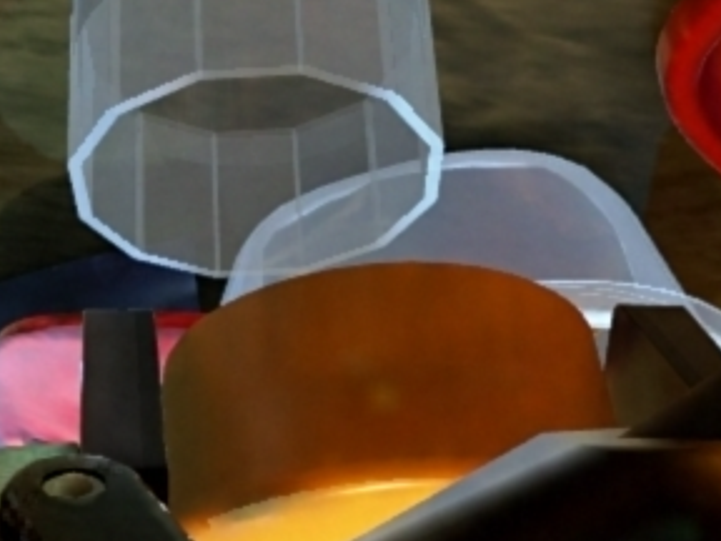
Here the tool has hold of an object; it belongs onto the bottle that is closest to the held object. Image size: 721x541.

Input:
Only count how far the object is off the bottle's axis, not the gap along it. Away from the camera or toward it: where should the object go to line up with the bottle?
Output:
Toward it
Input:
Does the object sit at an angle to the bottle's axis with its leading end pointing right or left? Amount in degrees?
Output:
left, 1°
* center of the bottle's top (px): (256, 180)
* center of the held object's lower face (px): (376, 370)
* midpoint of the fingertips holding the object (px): (372, 382)
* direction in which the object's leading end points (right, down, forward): [-0.03, -0.89, 0.45]
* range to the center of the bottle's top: 17.7 cm
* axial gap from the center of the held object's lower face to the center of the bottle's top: 21.1 mm
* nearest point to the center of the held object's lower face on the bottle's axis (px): (264, 351)
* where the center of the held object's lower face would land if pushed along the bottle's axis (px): (363, 202)
